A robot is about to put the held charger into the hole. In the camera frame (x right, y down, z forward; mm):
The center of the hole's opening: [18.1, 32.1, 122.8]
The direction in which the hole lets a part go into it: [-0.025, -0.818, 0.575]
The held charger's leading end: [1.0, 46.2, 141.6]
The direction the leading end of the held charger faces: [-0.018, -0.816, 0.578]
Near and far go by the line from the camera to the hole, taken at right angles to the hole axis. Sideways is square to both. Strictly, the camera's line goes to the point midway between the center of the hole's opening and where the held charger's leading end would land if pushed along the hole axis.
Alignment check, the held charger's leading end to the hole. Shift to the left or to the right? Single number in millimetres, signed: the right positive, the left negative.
19.0
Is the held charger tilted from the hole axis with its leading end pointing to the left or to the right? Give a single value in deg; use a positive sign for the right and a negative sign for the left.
0
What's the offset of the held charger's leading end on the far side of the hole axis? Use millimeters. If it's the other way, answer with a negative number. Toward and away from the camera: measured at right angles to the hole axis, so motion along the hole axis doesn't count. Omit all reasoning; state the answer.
22.0
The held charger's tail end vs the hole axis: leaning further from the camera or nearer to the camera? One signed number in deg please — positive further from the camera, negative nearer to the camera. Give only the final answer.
0
